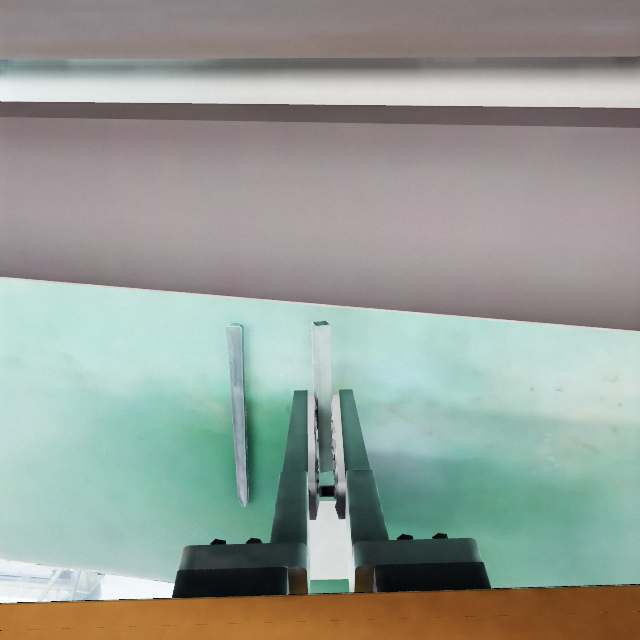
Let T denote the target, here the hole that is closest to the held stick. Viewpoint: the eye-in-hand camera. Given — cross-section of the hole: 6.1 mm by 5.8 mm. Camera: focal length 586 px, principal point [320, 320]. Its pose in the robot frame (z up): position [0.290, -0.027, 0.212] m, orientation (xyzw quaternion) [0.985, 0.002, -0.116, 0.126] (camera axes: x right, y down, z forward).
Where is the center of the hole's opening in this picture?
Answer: [329, 491]
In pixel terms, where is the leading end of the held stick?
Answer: [324, 468]
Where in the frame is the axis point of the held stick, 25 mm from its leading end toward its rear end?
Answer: [322, 401]
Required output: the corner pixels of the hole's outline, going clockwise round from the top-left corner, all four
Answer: [321, 486], [337, 486], [338, 495], [321, 495]
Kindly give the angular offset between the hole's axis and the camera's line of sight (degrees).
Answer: 59
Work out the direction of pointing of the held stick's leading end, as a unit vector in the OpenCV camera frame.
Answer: [0.02, 0.95, 0.30]
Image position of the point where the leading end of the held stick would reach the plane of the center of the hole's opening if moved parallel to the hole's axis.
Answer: [325, 491]
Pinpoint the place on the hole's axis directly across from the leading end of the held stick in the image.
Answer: [328, 467]
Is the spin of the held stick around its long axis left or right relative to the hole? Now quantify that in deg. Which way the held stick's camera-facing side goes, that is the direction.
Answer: Can't tell exactly from this view: somewhere between 5 degrees left and 23 degrees right. A closer look or another angle would help.
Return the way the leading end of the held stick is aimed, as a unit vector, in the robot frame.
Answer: [-0.01, -1.00, -0.05]
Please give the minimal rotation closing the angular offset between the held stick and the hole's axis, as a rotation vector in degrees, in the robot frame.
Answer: [-3, 0, 1]
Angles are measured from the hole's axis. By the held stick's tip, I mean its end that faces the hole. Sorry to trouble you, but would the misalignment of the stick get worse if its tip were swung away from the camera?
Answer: Yes
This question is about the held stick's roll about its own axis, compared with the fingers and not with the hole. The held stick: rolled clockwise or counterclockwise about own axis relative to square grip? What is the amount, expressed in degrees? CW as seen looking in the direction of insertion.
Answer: Hard to tell from this view: probably between 0 degrees and 28 degrees counterclockwise. I'd look again from closer, or from another side.
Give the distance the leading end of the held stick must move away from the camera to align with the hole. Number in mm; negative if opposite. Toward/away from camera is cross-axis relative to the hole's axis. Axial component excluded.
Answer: +0.3
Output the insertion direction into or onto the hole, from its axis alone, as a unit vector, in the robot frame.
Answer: [0.00, -1.00, 0.00]
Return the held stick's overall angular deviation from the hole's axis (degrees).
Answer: 3
